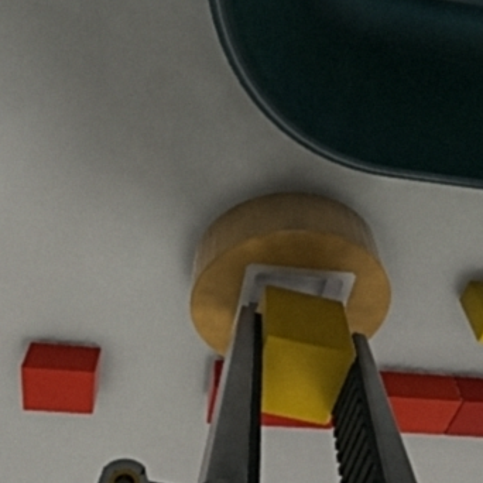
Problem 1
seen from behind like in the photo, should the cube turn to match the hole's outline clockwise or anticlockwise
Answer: anticlockwise
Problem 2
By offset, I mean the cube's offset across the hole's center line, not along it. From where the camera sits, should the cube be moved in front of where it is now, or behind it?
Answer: in front
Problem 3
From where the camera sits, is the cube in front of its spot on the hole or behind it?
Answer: behind
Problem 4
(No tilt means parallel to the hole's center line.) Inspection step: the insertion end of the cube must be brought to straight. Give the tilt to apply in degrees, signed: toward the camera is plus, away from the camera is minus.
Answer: 12°
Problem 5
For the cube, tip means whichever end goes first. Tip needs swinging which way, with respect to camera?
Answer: Toward the camera.
